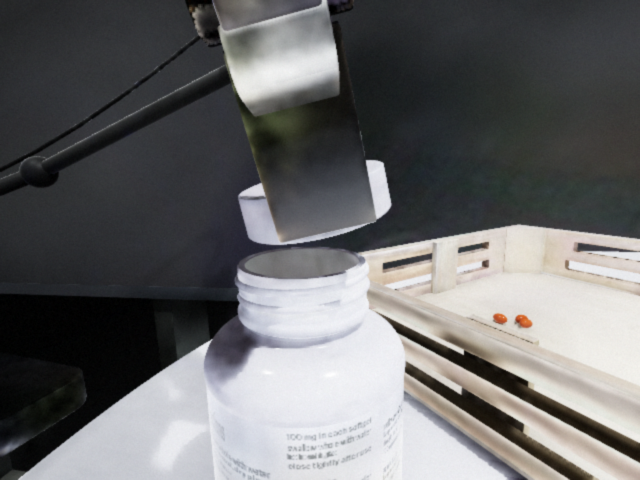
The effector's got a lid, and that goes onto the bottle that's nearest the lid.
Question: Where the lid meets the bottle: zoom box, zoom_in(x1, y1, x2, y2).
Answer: zoom_in(200, 120, 460, 380)
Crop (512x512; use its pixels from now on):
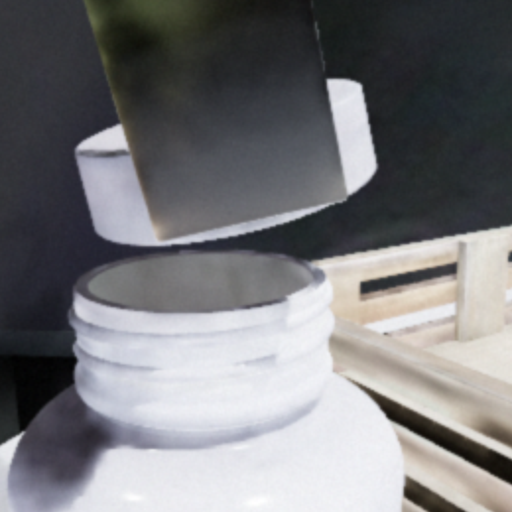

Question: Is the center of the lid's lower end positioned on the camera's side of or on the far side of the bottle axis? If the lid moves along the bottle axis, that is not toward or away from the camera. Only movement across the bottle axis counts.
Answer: far side

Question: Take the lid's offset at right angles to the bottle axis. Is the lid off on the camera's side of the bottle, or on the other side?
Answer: the other side

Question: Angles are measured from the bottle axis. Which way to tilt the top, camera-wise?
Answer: Away from the camera.

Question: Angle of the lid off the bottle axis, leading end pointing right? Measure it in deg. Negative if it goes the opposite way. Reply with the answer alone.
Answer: 11
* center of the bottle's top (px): (201, 275)
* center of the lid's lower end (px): (234, 191)
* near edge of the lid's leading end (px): (243, 234)
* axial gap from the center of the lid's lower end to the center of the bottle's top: 11.4 mm
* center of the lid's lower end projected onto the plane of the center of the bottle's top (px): (236, 269)
